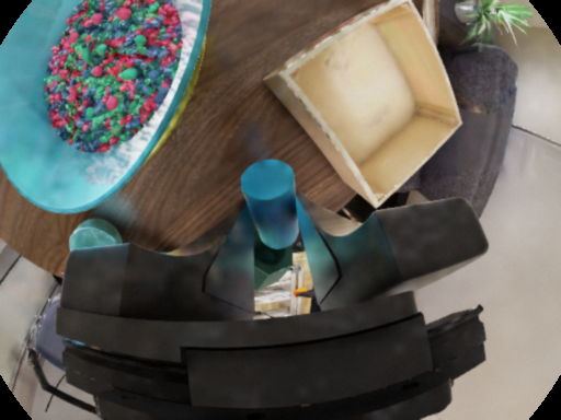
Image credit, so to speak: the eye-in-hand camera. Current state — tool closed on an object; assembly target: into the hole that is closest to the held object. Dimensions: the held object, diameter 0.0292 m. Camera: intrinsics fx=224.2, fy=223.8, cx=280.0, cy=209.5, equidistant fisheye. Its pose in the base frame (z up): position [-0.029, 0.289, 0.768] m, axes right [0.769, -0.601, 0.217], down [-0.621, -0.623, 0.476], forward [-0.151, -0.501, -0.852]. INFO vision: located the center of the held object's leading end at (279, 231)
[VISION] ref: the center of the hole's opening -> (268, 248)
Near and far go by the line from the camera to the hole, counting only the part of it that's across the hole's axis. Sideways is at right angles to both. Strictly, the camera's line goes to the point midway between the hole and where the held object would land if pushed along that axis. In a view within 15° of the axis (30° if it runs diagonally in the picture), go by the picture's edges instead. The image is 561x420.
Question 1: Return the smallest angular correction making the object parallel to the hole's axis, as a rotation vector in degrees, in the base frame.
[7, 8, -22]
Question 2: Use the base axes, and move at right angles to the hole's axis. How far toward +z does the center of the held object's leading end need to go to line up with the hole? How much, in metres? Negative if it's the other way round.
-0.0008
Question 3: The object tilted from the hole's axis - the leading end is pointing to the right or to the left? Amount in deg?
Right, 19 degrees
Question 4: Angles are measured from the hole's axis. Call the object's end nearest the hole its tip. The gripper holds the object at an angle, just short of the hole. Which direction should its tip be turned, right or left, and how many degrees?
Left, 19 degrees
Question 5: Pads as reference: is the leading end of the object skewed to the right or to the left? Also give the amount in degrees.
Right, 1 degree
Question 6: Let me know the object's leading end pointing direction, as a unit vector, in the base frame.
[-0.39, -0.82, -0.41]
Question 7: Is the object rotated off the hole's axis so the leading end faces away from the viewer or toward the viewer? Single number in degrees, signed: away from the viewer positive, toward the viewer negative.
14
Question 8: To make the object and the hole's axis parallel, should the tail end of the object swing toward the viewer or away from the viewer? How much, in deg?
Away, 14 degrees
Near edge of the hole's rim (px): (261, 262)
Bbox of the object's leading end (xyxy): [260, 215, 298, 249]
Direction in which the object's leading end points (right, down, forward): [0.10, 0.56, 0.82]
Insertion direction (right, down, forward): [-0.30, 0.59, 0.75]
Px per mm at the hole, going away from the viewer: 1.0
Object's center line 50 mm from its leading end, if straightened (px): (304, 186)
